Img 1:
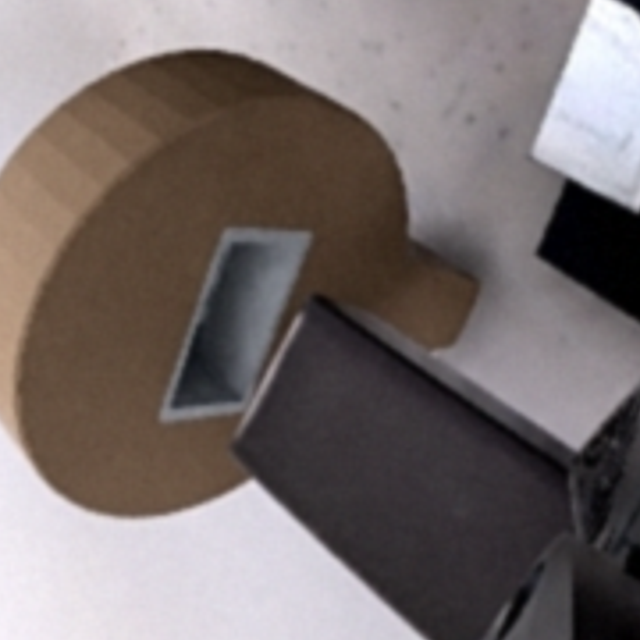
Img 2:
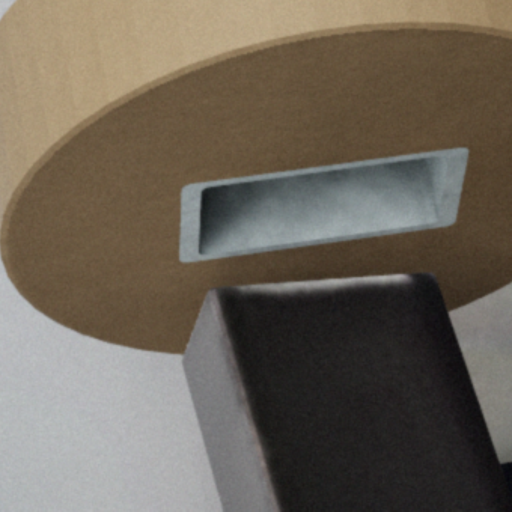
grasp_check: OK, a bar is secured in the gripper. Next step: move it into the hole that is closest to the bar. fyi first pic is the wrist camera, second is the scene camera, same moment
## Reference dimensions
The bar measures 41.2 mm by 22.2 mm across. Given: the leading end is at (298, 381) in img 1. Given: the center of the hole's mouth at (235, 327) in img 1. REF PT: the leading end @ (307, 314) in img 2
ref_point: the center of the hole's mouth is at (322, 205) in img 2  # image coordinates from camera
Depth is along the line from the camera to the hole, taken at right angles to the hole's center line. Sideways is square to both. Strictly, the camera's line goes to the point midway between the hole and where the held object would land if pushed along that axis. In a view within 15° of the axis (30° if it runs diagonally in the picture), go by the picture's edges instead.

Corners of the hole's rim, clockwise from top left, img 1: (226, 241), (303, 244), (244, 400), (168, 409)
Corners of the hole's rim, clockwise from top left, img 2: (201, 188), (449, 154), (437, 222), (198, 255)
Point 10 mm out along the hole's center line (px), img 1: (262, 350)
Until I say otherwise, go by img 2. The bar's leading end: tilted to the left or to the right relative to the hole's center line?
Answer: Left
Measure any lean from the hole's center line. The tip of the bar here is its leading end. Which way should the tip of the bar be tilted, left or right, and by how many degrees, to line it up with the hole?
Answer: Right, 5 degrees
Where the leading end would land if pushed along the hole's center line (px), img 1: (256, 345)
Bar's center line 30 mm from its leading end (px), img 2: (353, 462)
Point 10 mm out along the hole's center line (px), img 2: (333, 256)
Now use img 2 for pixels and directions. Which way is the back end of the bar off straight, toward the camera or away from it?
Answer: Toward the camera, by 5°.
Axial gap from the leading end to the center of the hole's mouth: 15.8 mm
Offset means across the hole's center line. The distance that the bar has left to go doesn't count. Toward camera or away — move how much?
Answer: 7.8 mm toward the camera.
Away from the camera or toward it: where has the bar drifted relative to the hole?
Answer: Away from it
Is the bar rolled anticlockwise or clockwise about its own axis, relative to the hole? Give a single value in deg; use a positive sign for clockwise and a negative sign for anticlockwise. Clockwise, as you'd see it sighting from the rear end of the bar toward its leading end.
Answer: 13
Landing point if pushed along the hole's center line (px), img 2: (290, 234)
